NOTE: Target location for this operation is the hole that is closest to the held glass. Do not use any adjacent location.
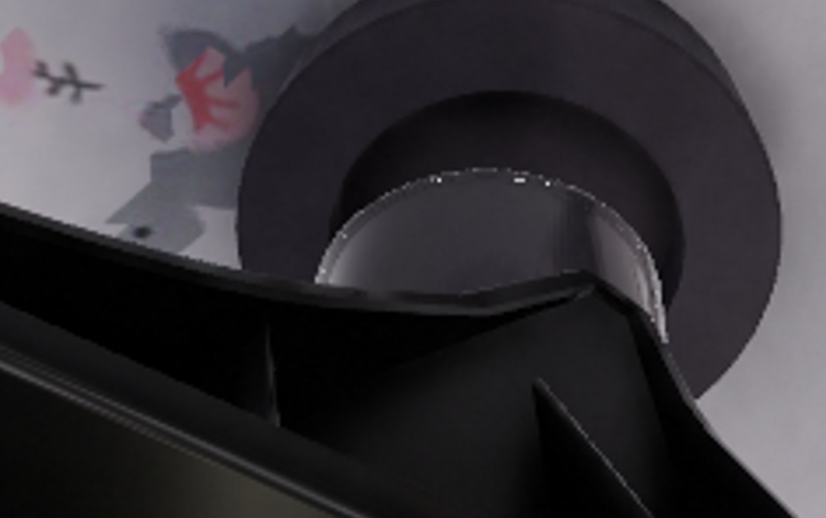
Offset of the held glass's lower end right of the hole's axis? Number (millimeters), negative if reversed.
-3
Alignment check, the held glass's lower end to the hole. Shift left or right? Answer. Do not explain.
Right
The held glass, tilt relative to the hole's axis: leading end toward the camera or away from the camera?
Toward
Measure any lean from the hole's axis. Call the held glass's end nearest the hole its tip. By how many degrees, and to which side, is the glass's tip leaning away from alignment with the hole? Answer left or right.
2.5 degrees, left
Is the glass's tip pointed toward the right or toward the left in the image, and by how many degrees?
Toward the left, 2.5°
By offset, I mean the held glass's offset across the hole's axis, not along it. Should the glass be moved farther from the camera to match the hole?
No
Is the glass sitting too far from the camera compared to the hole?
Yes
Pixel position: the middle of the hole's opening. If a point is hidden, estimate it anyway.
(504, 254)
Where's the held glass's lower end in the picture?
(486, 309)
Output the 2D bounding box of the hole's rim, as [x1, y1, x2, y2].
[328, 90, 684, 396]
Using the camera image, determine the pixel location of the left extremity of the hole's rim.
(328, 244)
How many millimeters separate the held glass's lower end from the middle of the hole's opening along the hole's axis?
7 mm
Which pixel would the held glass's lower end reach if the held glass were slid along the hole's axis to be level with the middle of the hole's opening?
(488, 288)
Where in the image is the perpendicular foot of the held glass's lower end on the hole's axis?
(504, 275)
